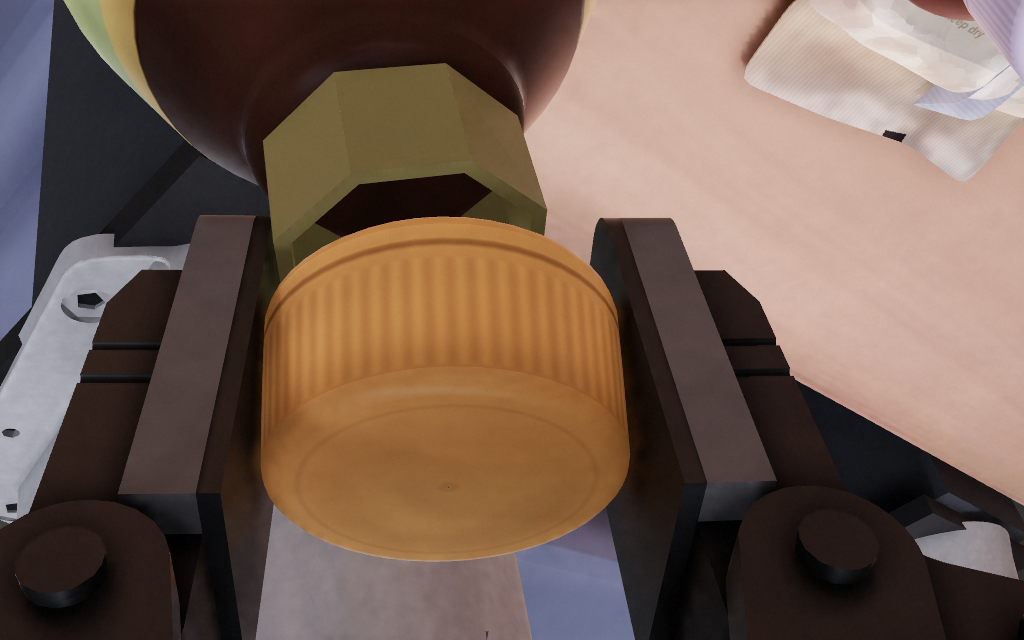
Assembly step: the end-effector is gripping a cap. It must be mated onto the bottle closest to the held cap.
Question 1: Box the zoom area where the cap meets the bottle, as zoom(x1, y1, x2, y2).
zoom(160, 40, 660, 540)
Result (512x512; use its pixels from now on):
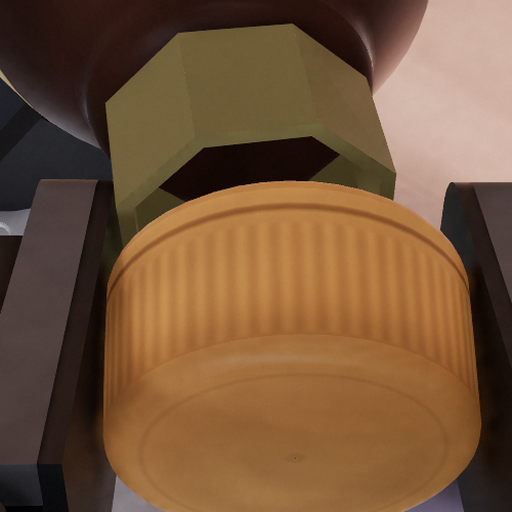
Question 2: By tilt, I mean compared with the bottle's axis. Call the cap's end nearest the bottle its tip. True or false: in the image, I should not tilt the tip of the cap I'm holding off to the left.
False
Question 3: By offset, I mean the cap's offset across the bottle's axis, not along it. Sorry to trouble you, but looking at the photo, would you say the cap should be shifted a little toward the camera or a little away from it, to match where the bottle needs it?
toward
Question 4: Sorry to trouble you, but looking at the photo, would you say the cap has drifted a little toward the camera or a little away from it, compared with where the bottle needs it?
away
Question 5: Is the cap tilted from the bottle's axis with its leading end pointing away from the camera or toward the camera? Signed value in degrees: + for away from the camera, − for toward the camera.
+0.9
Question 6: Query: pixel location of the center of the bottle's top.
(260, 229)
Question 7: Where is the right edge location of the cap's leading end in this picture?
(467, 279)
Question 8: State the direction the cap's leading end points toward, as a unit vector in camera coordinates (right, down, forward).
[-0.06, -0.79, 0.61]
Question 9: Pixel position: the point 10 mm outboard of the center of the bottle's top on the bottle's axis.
(278, 316)
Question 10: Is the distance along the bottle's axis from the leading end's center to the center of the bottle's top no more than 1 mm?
No
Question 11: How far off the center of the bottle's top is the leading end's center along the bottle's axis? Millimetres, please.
6.1 mm
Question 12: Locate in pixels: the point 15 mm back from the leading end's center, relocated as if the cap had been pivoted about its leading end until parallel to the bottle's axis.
(320, 440)
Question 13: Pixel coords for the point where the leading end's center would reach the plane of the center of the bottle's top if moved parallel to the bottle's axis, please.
(278, 244)
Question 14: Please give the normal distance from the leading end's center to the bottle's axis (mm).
2.9 mm
